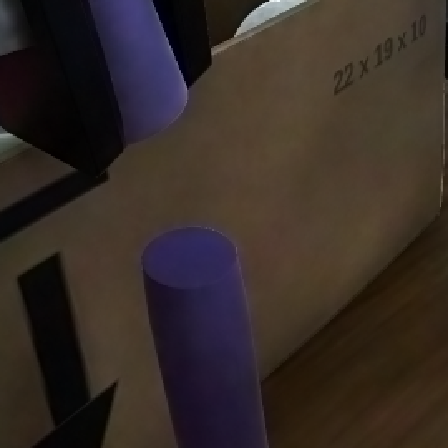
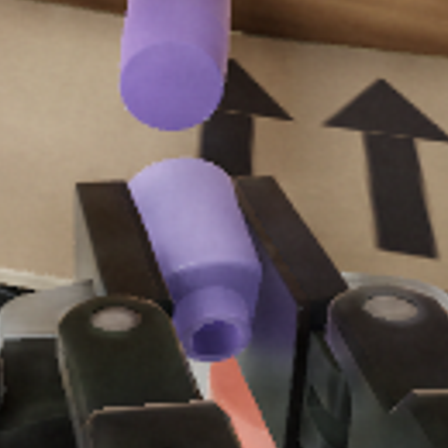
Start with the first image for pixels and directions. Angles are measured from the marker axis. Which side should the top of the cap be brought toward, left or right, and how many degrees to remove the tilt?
Right, 15°
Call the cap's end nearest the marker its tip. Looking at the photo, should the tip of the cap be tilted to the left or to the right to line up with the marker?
To the left.
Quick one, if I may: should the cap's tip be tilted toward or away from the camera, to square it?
Toward
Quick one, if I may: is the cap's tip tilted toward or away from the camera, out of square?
Away
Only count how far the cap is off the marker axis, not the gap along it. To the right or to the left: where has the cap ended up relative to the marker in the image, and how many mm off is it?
To the left, 4 mm
